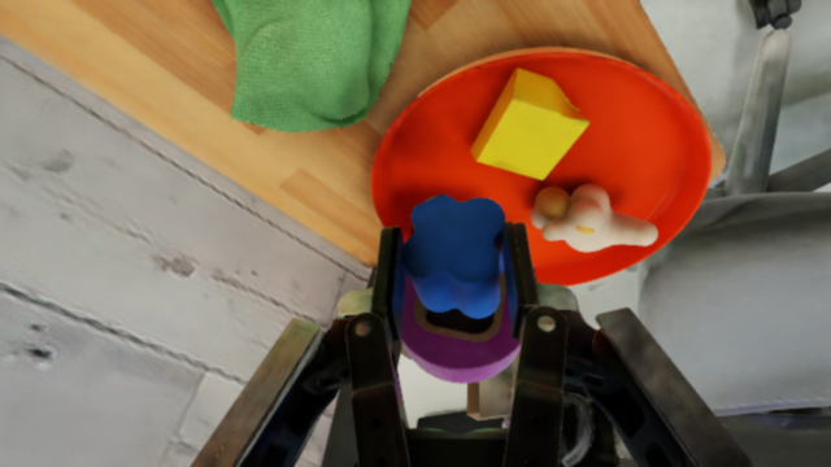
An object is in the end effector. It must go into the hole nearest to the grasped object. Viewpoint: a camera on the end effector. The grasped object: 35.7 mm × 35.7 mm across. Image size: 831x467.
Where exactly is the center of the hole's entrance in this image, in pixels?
(460, 295)
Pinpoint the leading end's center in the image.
(462, 277)
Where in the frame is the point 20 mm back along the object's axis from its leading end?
(458, 258)
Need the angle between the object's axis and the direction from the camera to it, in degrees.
23°
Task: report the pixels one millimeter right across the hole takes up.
1.9
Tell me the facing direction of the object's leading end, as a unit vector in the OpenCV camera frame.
[0.18, 0.48, 0.86]
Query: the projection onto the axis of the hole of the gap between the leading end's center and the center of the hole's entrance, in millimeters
32.5 mm
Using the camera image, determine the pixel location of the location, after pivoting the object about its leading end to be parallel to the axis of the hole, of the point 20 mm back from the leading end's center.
(461, 258)
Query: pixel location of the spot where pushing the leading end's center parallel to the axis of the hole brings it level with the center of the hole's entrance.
(462, 302)
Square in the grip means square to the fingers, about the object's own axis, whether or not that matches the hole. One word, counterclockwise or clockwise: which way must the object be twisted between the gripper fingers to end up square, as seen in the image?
counterclockwise
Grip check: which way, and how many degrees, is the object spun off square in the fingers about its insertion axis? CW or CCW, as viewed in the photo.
CW 12°
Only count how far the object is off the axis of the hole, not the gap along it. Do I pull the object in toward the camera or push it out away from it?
Push it out away from the camera, 3.6 mm.
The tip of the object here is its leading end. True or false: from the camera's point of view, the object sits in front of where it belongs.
True
